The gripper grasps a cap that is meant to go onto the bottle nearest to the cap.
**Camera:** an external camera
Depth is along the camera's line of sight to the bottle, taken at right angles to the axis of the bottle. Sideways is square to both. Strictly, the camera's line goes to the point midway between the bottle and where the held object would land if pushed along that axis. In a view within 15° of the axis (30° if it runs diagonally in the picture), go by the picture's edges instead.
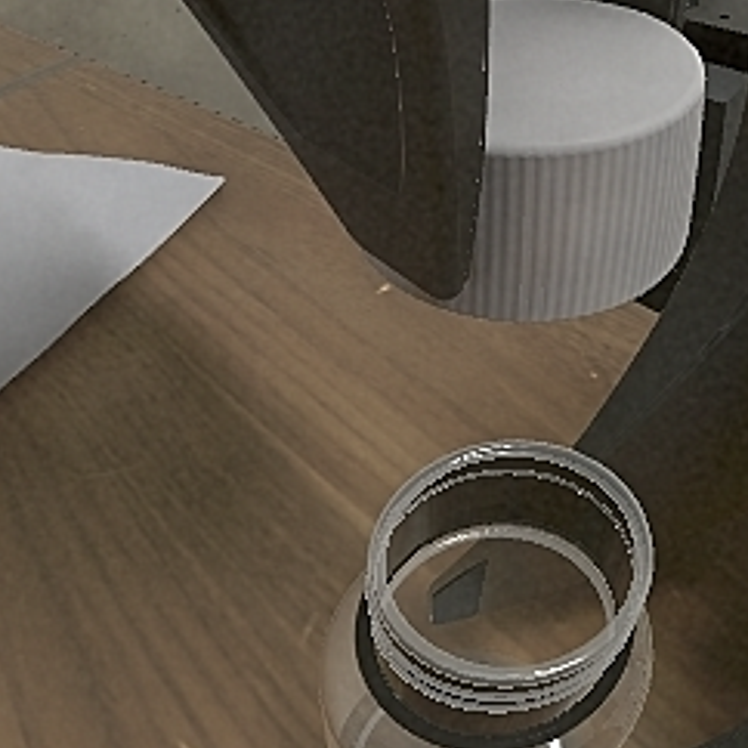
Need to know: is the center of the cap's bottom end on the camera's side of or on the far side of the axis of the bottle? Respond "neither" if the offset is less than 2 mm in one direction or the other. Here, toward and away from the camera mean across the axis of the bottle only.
Far side
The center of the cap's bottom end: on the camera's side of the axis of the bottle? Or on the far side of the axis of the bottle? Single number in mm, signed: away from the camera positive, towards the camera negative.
22.2
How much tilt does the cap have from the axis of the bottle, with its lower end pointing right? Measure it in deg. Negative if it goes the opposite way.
-0.1
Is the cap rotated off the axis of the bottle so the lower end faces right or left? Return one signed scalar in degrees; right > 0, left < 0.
-0.1
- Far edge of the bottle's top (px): [531, 436]
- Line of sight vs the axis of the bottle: 33.5 degrees
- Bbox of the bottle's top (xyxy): [367, 438, 655, 681]
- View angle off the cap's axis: 56.6 degrees
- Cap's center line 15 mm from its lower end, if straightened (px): [529, 80]
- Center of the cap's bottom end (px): [528, 210]
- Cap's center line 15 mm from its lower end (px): [529, 80]
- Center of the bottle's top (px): [513, 547]
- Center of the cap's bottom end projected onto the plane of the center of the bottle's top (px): [515, 401]
